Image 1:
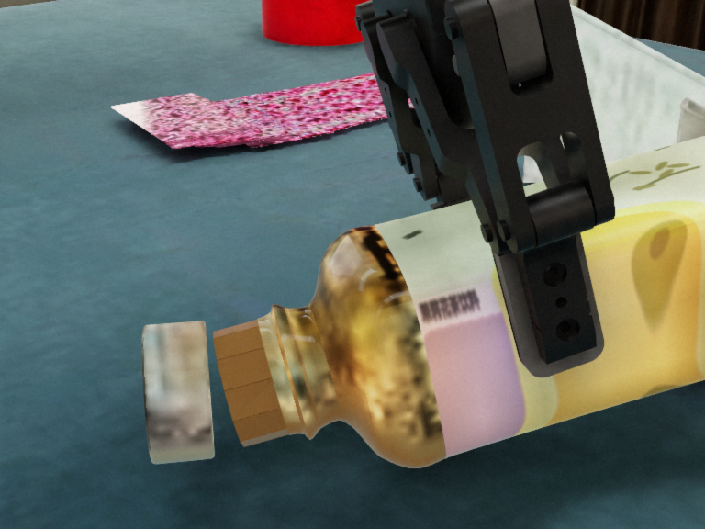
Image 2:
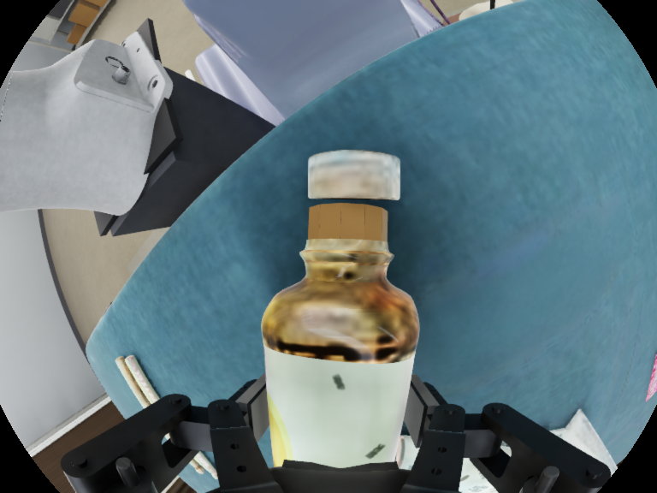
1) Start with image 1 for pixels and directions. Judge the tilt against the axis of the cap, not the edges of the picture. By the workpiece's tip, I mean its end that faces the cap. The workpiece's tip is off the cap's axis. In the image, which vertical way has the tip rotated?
Down
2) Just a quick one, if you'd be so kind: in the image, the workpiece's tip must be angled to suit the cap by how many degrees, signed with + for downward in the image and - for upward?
-10.9°
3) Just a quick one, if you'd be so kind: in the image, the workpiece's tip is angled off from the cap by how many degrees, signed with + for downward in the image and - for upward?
+10.9°
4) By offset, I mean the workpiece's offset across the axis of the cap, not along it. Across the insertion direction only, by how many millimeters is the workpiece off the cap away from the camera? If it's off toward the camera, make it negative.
-2.6 mm
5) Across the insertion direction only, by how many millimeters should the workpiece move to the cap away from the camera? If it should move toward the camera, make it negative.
+2.6 mm
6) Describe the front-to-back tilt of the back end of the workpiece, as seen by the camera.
Leaning toward the camera
